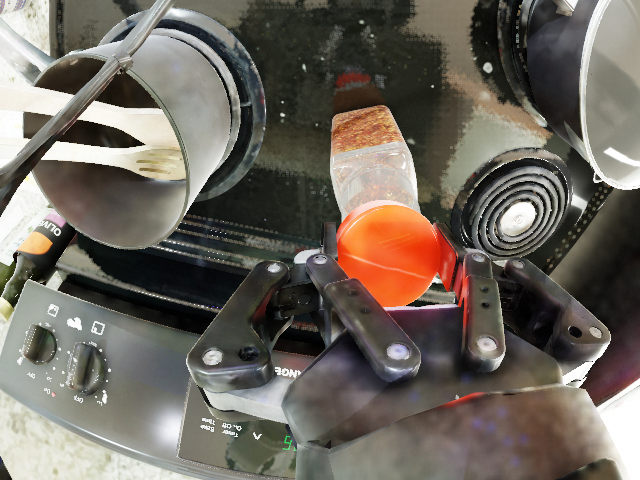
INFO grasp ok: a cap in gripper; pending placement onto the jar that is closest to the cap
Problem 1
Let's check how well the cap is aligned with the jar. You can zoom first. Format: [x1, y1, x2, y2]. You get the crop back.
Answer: [250, 120, 460, 330]
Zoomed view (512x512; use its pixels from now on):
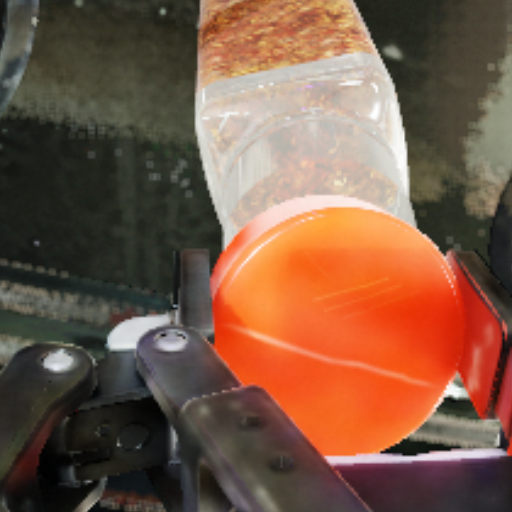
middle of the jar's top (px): [320, 243]
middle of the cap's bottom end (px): [324, 314]
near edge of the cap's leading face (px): [296, 197]
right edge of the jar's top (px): [416, 227]
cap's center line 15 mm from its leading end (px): [335, 333]
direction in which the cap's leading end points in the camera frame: [0.03, -0.25, 0.97]
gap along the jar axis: 26.0 mm
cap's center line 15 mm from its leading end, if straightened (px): [330, 361]
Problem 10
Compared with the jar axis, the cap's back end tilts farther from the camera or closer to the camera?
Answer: closer
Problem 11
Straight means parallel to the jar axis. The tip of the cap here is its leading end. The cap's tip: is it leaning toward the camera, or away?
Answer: away
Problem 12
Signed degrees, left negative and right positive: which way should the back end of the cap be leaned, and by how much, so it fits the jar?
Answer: -7°
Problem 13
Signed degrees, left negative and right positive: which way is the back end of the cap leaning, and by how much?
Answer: +7°
